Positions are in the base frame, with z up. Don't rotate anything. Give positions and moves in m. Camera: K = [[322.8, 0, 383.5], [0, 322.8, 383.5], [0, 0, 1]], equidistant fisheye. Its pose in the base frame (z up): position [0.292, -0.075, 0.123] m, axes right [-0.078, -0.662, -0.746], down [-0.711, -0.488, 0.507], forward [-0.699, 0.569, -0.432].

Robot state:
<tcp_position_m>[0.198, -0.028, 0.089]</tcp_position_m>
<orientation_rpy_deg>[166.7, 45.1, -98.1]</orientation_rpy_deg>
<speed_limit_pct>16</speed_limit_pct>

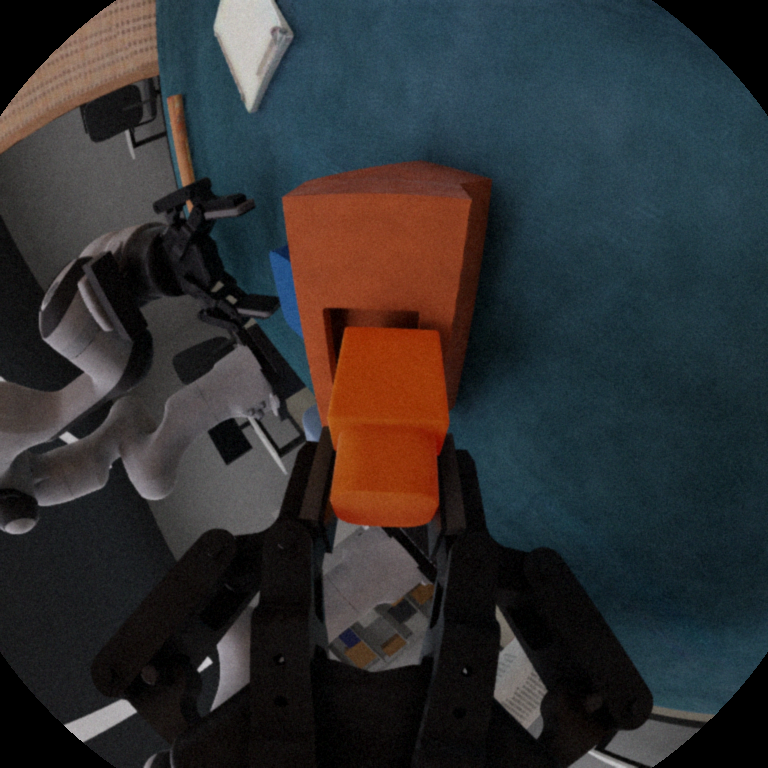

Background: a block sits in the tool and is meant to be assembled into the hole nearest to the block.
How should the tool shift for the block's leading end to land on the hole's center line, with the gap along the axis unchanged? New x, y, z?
[0.201, -0.023, 0.094]
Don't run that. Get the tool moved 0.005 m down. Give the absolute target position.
[0.198, -0.028, 0.084]
